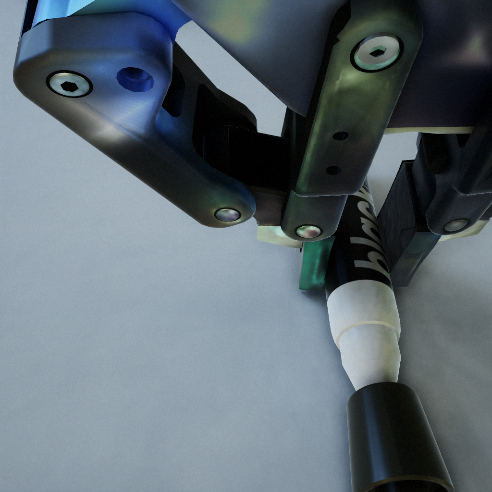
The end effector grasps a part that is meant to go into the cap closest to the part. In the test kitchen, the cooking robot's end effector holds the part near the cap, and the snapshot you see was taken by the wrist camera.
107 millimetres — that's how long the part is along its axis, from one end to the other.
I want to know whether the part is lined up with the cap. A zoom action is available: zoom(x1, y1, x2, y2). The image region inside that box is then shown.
zoom(222, 222, 492, 492)
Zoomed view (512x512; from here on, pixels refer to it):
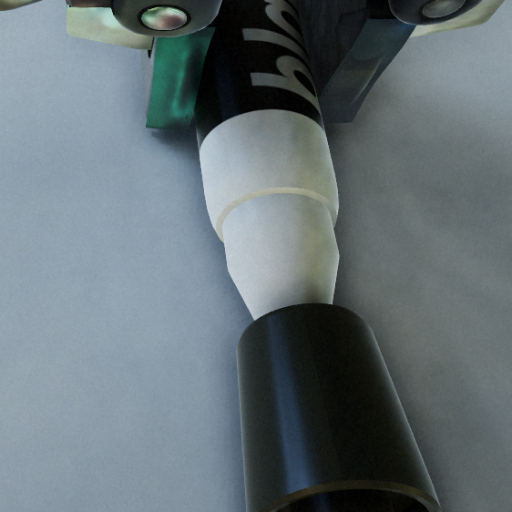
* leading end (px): (295,331)
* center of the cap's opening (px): (303,342)
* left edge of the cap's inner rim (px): (242,351)
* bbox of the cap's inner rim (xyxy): [242, 306, 365, 375]
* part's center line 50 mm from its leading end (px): (243,44)
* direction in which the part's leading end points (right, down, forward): [0.00, 0.71, -0.70]
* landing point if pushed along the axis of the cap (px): (300,353)

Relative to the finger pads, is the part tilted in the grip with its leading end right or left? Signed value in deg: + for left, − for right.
0.0

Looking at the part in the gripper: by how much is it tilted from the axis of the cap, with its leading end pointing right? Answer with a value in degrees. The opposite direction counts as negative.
-1.9

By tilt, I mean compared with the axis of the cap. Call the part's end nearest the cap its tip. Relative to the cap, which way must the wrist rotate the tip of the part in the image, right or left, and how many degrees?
Right, 1.9 degrees

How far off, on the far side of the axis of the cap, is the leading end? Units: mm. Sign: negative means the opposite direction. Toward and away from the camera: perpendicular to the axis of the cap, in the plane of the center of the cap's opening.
2

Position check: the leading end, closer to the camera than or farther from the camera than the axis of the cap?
farther

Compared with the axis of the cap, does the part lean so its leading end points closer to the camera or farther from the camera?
farther

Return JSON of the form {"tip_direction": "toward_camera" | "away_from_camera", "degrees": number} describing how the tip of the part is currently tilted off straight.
{"tip_direction": "away_from_camera", "degrees": 4.4}

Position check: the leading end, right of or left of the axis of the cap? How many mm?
left, 1 mm
